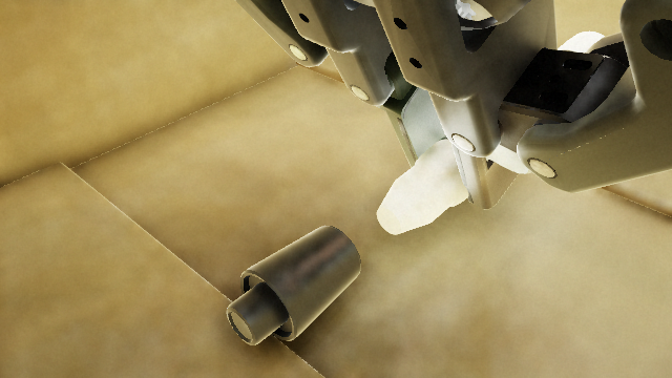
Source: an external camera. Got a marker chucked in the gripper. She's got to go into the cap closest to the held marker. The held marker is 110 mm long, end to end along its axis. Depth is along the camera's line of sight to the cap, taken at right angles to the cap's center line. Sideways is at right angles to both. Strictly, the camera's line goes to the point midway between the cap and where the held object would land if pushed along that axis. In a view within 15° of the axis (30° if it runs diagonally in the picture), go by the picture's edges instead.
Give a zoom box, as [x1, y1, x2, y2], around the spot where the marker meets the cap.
[280, 120, 500, 340]
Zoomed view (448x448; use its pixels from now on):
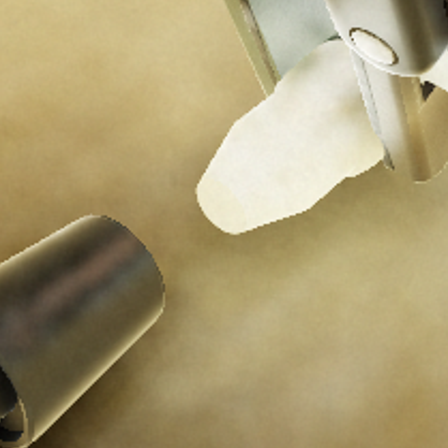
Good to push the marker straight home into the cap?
No. Swing the marker's tail end 4° away from the camera, pivoting on its leading end. Move the marker 2 mm up in the image and 3 mm away from the camera. Then slide it straight in.
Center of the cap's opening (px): [117, 269]
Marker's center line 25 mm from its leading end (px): [341, 108]
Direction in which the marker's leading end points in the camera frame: [-0.70, 0.50, -0.51]
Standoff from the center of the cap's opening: 15 mm
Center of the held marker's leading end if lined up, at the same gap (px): [200, 206]
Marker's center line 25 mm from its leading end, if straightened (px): [336, 117]
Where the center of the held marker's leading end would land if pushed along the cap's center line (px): [137, 271]
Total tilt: 5°
